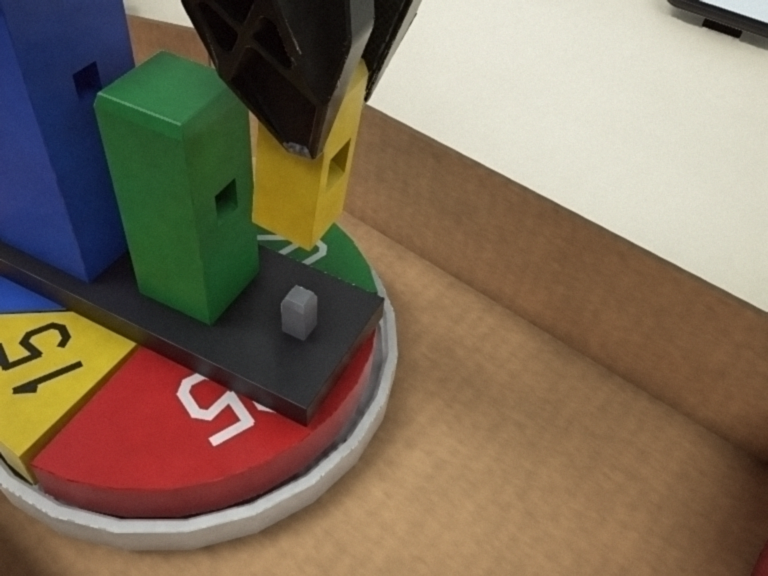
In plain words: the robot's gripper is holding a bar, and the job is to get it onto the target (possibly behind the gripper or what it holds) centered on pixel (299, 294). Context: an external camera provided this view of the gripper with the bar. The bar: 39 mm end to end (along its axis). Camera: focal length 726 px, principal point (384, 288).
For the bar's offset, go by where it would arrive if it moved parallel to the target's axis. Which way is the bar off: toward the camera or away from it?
Toward the camera, 0.8 mm.
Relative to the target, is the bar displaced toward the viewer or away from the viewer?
Toward the viewer
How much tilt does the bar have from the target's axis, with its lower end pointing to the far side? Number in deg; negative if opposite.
+4
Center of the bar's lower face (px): (297, 217)
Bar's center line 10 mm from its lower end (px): (302, 182)
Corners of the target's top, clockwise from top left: (295, 282), (316, 291), (303, 307), (282, 298)
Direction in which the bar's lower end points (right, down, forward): [-0.18, 0.62, 0.77]
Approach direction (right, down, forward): [-0.08, 0.68, 0.73]
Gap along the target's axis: 25.4 mm
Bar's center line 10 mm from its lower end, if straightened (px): (297, 180)
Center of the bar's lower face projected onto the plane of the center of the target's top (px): (298, 297)
